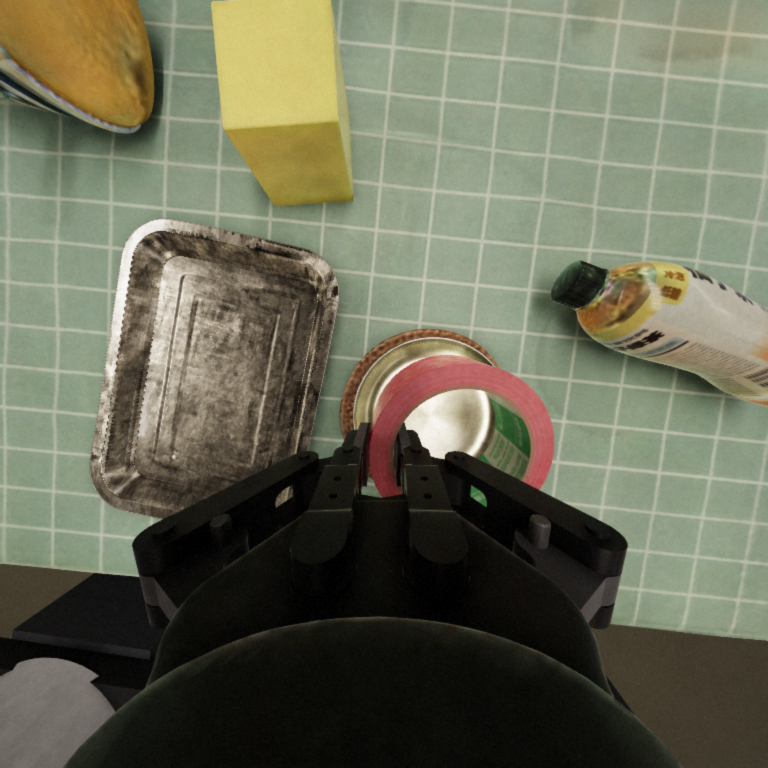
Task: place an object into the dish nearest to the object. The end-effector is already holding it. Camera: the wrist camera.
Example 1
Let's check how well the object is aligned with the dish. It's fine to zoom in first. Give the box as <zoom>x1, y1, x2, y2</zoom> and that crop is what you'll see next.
<zoom>280, 280, 570, 570</zoom>
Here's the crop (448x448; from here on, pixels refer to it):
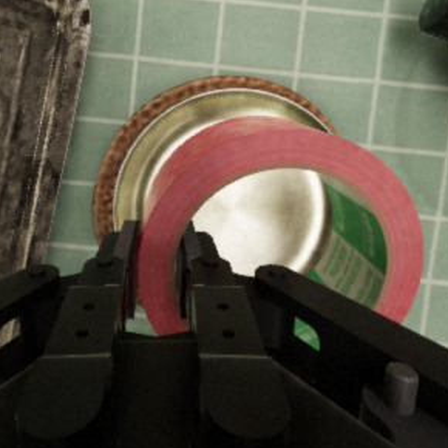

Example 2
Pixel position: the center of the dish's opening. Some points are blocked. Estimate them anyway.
(236, 213)

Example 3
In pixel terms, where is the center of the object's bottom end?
(251, 225)

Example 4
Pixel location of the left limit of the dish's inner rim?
(116, 213)

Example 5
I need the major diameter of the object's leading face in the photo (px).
219 px

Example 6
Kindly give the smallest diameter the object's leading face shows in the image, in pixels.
202 px

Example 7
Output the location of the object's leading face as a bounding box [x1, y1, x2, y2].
[143, 115, 360, 320]

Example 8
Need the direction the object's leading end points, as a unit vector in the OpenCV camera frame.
[0.00, -0.22, 0.97]

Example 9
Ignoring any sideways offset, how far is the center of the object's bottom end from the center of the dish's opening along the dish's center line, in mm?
Can't tell exactly at this size: roughly 16 to 39 mm. A closer look would settle it.

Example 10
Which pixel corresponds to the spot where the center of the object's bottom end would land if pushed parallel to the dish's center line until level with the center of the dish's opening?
(236, 211)

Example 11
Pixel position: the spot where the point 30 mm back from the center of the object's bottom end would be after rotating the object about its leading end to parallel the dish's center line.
(269, 242)

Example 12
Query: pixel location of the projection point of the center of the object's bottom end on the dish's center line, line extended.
(250, 227)

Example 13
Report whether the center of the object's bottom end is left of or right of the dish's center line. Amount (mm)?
Right, 0.3 mm

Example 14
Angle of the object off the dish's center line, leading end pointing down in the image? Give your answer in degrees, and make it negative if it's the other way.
-9.7

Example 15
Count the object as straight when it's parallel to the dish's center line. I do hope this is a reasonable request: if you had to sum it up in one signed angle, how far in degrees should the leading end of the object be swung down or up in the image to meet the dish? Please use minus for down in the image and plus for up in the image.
-9.7°
